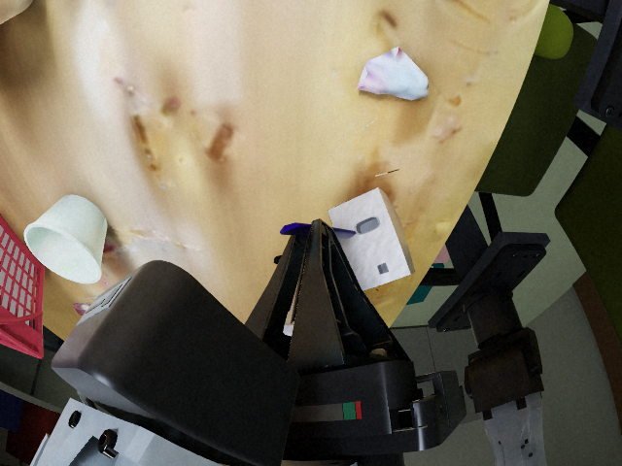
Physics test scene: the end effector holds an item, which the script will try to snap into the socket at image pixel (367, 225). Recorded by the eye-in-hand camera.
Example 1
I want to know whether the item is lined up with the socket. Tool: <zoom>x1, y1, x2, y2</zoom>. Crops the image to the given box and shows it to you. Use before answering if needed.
<zoom>310, 170, 410, 270</zoom>
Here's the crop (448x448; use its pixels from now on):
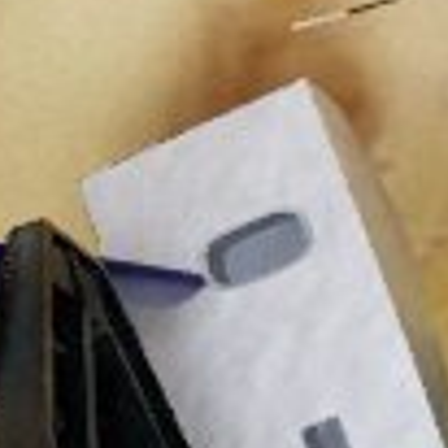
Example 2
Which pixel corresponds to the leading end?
(182, 292)
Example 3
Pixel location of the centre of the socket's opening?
(256, 248)
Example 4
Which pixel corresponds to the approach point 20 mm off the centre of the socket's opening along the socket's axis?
(218, 236)
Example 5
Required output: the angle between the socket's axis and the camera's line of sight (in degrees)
16
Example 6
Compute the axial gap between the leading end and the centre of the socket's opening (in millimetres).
6
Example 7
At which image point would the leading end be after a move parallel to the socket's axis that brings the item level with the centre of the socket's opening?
(195, 294)
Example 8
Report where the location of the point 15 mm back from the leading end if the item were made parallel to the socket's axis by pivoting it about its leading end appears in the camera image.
(149, 286)
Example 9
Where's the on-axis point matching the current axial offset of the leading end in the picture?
(245, 245)
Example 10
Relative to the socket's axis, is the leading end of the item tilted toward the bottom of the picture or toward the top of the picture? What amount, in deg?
2° up
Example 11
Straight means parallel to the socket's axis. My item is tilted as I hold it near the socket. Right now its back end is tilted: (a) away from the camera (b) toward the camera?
a
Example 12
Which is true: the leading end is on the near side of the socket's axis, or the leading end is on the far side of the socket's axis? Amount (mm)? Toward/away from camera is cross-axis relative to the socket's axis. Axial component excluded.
8 mm to the far side
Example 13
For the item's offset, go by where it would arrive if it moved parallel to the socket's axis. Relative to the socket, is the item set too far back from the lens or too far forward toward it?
Too far back from the lens, 8 mm.
